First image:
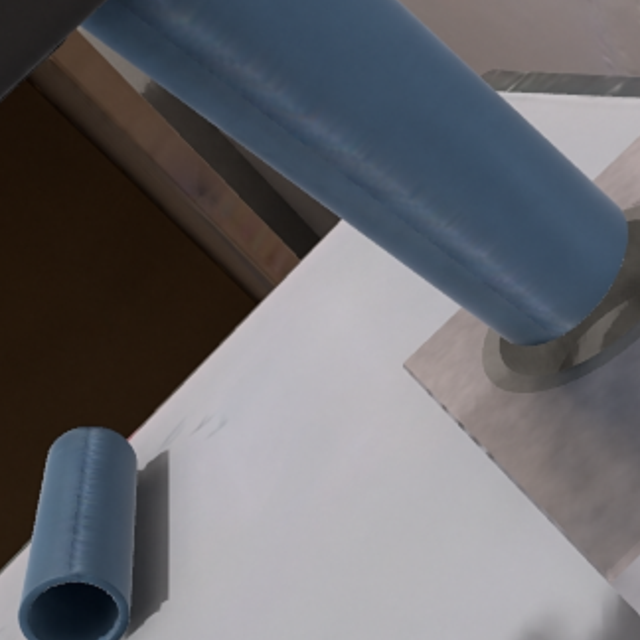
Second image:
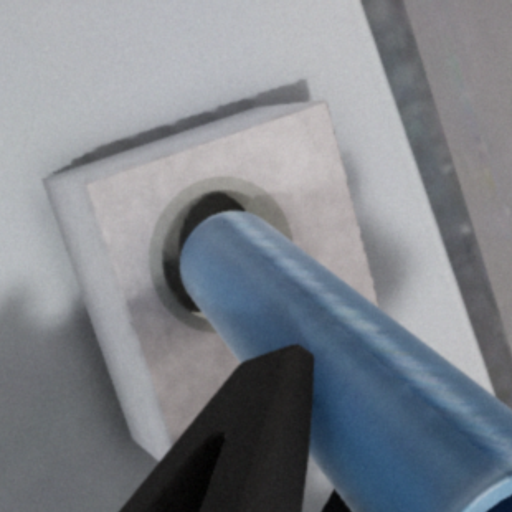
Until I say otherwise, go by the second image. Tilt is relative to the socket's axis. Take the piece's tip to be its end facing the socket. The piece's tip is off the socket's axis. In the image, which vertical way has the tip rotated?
Up

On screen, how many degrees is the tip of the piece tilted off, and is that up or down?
11°, up

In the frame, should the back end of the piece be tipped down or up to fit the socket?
up

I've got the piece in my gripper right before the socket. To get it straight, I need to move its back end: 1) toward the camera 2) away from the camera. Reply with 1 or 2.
2

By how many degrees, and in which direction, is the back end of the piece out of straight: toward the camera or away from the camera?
6°, toward the camera

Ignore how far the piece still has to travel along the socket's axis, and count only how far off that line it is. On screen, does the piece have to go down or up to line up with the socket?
Up
